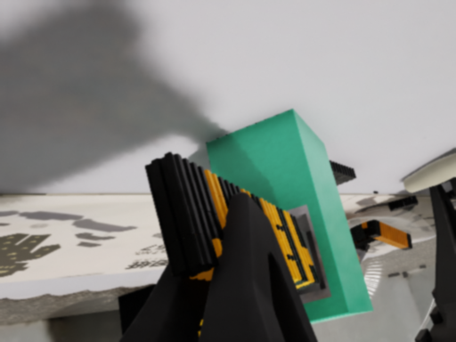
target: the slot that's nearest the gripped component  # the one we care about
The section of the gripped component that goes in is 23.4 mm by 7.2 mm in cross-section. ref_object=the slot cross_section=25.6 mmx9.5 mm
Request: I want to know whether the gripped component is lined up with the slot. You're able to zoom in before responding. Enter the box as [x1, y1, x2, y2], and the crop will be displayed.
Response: [180, 152, 370, 342]
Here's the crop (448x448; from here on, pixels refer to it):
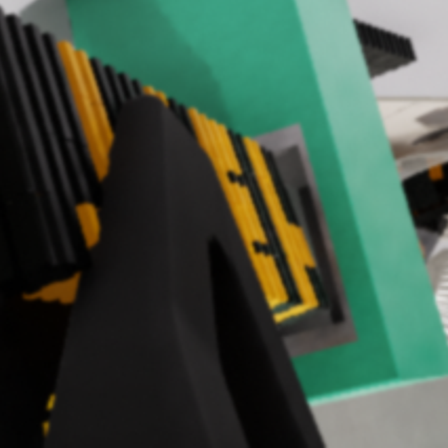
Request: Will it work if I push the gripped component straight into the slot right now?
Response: No. Roll the gripped component 7 deg clockwise, as seen from its rear end. Then guide it straight in.
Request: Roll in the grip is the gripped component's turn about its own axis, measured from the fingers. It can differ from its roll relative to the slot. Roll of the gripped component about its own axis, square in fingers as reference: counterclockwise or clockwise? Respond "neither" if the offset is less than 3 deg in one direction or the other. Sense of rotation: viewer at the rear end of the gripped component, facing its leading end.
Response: counterclockwise
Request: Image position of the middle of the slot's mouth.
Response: [289, 239]
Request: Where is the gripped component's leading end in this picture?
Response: [280, 236]
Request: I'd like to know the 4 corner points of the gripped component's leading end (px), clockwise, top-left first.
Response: [231, 170], [274, 151], [333, 308], [287, 326]
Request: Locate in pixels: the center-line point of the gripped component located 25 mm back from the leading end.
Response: [216, 215]
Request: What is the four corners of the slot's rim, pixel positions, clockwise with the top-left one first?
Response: [237, 162], [298, 144], [345, 322], [280, 337]
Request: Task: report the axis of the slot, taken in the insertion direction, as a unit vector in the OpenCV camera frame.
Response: [0.43, 0.24, 0.87]
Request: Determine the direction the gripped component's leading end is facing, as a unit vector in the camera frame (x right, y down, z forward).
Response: [0.44, 0.25, 0.86]
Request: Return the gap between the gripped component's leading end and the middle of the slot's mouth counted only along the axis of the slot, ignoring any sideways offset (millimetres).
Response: 3.8 mm
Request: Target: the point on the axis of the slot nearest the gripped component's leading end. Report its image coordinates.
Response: [281, 236]
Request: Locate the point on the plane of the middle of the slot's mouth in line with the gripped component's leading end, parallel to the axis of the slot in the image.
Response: [288, 239]
